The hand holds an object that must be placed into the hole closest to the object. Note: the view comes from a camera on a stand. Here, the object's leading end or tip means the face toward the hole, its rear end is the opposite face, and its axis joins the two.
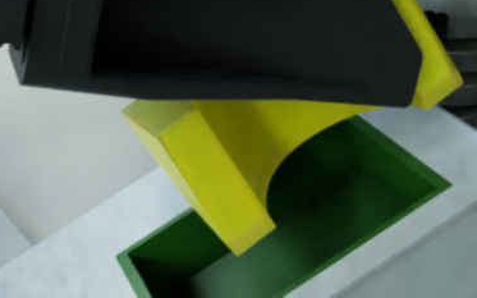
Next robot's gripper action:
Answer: Tilt the object's rear end 8° right and 13° towards the camera, pivoting on its leading end. Roll it 2° clockwise, as seen from its rear end. Shift the object 16.3 mm left and 7.9 mm towards the camera. Then slide it straight in.
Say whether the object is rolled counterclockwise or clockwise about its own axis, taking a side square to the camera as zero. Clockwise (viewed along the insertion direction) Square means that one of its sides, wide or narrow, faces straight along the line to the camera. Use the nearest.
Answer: counterclockwise
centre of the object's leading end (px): [315, 148]
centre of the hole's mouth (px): [269, 223]
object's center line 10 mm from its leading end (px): [294, 115]
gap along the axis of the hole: 8.9 mm
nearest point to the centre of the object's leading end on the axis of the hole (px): [257, 197]
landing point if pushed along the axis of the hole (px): [325, 174]
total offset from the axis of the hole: 18.1 mm
